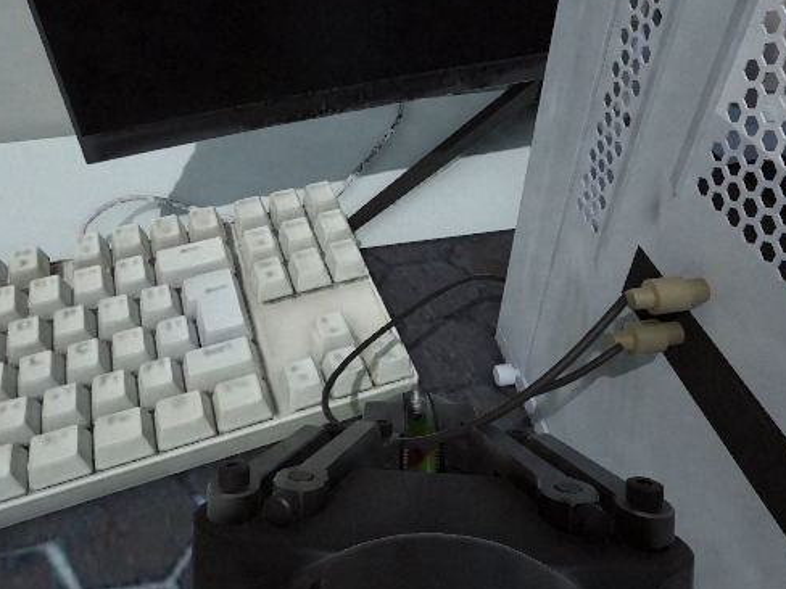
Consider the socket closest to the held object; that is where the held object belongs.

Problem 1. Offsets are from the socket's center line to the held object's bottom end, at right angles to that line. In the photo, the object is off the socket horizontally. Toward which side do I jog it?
The left side
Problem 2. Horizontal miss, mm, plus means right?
2 mm
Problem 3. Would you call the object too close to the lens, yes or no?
No
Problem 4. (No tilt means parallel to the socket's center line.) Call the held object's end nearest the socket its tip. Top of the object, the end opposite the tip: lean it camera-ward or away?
Camera-ward
